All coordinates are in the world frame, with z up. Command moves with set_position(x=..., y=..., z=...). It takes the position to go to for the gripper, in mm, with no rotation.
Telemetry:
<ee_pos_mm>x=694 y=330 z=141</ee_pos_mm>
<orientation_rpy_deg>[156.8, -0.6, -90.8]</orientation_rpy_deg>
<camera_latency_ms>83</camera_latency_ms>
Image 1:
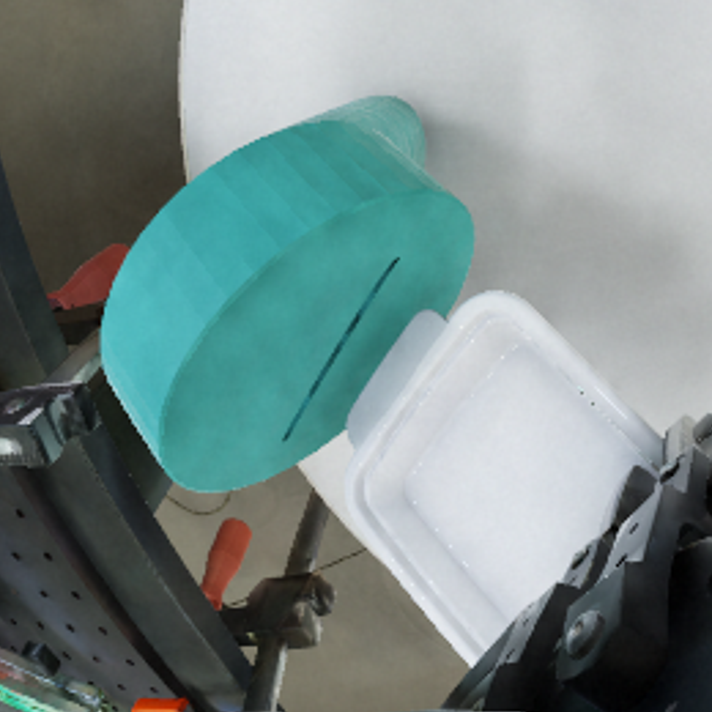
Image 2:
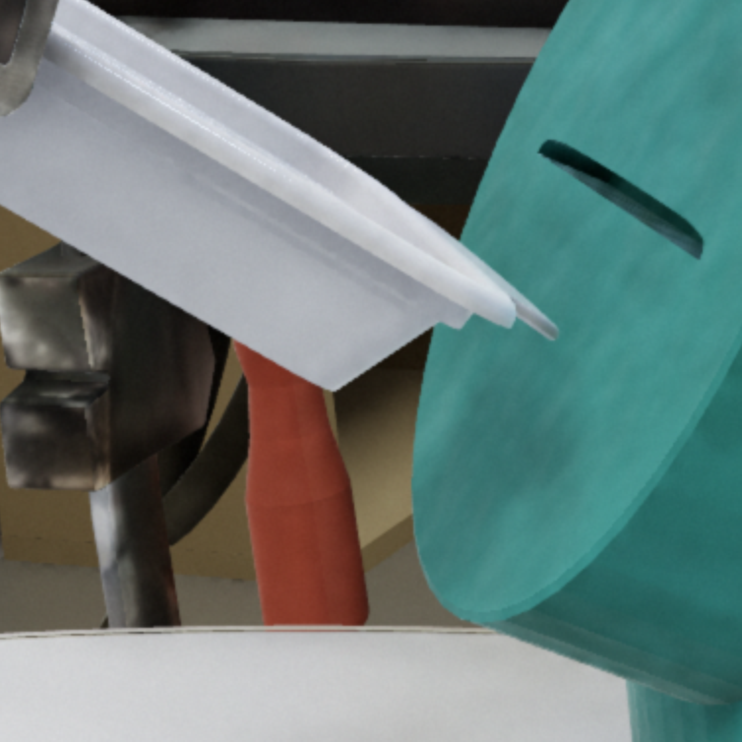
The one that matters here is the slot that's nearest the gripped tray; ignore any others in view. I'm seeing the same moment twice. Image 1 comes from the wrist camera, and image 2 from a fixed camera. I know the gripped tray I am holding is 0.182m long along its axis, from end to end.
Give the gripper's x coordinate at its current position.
694
